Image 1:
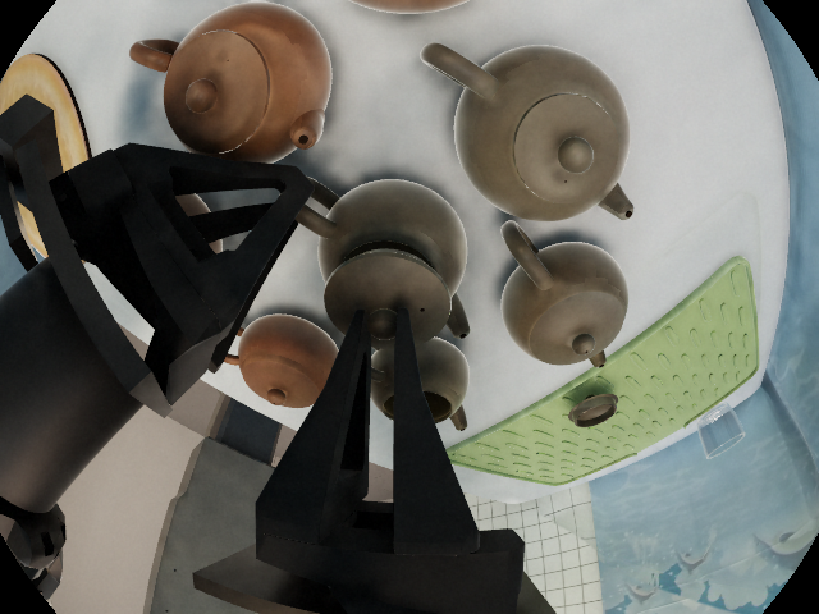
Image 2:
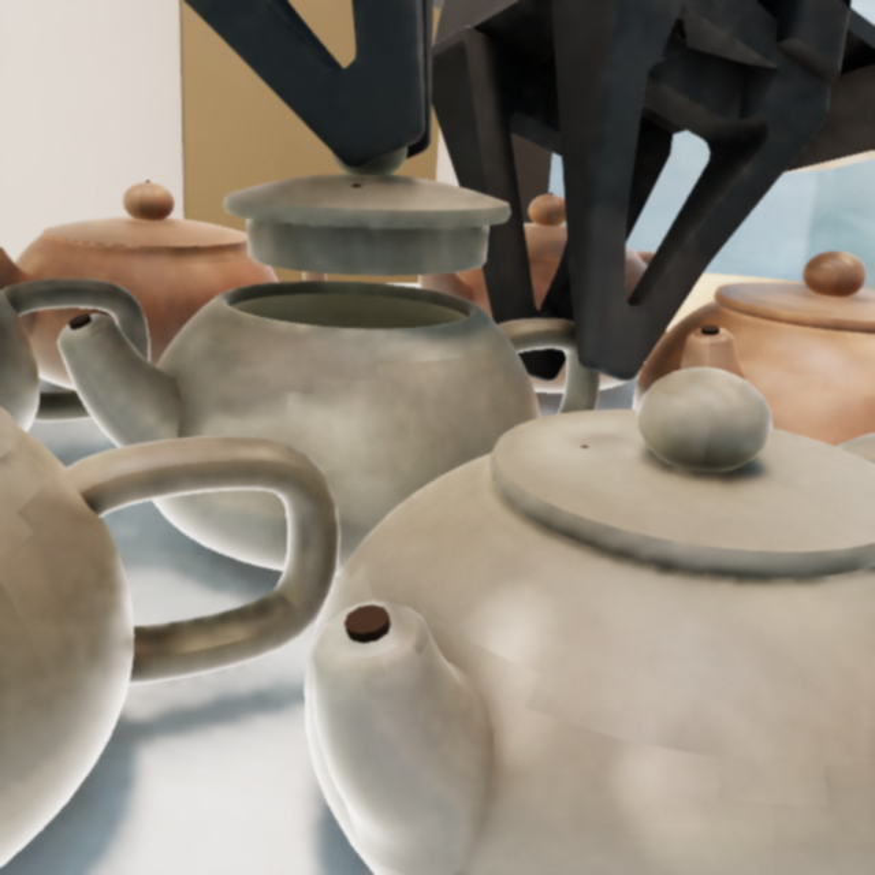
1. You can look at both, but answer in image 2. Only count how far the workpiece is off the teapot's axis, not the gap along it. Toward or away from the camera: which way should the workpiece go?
Away from the camera

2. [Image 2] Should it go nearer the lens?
No

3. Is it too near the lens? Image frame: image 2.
Yes

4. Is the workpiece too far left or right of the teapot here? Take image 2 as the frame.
right

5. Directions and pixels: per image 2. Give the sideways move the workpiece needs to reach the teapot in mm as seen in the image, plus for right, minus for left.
-3 mm

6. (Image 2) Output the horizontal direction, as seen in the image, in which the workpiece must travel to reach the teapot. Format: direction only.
left
